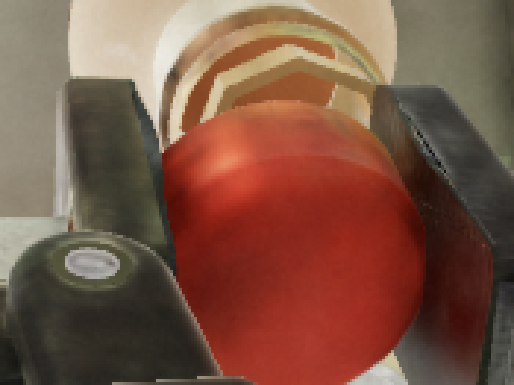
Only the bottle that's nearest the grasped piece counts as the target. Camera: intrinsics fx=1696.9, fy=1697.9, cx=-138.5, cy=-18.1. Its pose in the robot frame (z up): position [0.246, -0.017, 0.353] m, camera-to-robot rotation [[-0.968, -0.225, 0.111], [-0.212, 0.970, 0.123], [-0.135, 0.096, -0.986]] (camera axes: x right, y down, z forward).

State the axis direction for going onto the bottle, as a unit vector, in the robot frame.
[0.00, 0.00, -1.00]
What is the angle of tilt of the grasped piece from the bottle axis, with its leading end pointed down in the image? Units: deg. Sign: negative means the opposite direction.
-12
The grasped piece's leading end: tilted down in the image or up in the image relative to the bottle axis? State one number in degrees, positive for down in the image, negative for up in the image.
-12
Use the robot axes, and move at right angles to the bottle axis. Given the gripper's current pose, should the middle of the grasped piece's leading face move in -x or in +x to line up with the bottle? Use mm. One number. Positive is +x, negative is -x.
-4.9
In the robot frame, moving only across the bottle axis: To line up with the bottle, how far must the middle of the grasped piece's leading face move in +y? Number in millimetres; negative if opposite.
-3.8
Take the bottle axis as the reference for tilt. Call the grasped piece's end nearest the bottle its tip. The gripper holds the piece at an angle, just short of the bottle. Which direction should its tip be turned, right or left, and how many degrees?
Right, 7 degrees
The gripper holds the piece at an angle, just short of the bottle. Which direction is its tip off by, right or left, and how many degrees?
Left, 7 degrees
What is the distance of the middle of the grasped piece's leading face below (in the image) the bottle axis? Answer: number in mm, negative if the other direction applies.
2.7
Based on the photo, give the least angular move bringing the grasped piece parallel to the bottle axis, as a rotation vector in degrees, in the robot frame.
[11, 10, 0]
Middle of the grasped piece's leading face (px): [262, 219]
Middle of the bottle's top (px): [302, 157]
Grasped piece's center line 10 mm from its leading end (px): [287, 269]
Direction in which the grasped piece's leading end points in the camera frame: [0.01, -0.31, 0.95]
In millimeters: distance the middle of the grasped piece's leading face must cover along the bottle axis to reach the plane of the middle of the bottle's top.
Hard to tell from nearly end-on: about 1 to 20 mm. A side view would settle it.
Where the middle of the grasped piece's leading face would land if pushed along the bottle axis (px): [246, 181]
